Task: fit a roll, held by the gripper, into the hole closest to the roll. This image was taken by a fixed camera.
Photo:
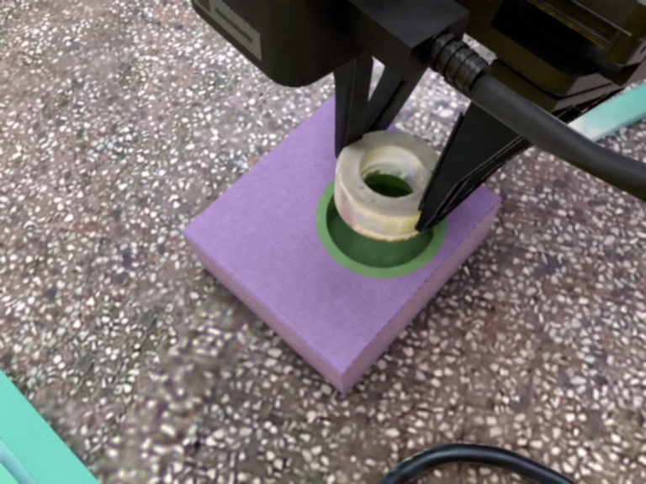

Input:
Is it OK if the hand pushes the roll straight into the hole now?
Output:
Not yet. Swing the roll's top 5° to the left and 6° nearer to the camera, pivoting on its bottom. Move the roll 2 mm to the left and 7 mm nearer to the camera. Then push it straight in.
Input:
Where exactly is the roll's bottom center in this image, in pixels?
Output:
(385, 198)
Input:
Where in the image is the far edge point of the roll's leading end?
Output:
(387, 158)
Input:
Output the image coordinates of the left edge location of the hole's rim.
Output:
(325, 214)
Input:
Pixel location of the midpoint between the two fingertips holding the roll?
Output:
(387, 187)
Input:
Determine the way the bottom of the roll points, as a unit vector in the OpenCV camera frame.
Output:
[-0.03, 0.52, 0.85]
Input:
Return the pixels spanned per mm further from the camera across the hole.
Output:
2.2
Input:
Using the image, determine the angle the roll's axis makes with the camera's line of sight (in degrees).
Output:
37°
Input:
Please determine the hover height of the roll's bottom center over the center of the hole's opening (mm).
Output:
3 mm
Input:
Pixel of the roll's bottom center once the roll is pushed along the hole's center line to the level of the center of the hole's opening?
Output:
(385, 202)
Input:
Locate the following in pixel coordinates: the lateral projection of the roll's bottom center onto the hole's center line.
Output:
(380, 213)
